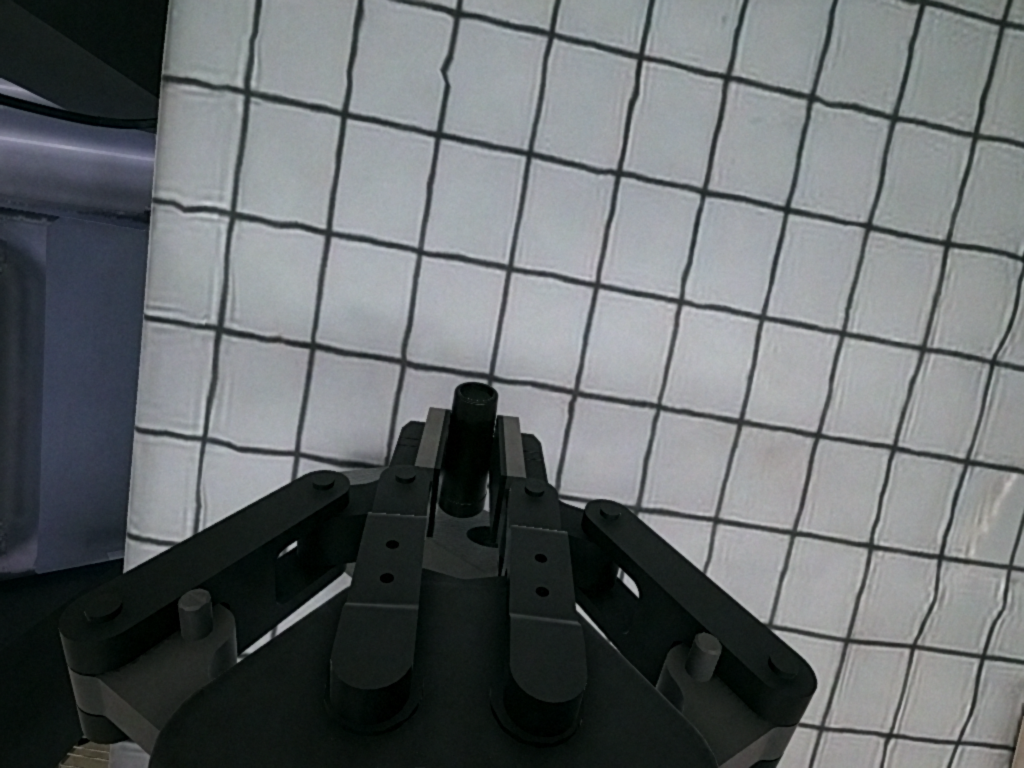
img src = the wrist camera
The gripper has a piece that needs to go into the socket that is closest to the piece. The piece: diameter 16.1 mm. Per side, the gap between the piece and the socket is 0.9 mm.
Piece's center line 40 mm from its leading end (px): (475, 401)
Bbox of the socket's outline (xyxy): [466, 526, 520, 548]
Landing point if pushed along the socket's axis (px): (458, 523)

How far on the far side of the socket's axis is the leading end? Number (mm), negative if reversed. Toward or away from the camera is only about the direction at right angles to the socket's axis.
7.5

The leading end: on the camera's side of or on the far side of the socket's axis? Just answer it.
Far side
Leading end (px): (461, 502)
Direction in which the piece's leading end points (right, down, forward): [-0.15, 0.87, 0.46]

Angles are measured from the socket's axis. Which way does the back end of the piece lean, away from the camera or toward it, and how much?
Toward the camera, 21 degrees.

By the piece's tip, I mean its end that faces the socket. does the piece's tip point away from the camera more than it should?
yes
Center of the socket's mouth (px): (493, 536)

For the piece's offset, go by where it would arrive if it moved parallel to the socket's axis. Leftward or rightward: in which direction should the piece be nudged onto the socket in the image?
Rightward

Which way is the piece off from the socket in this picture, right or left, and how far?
Left, 12.1 mm
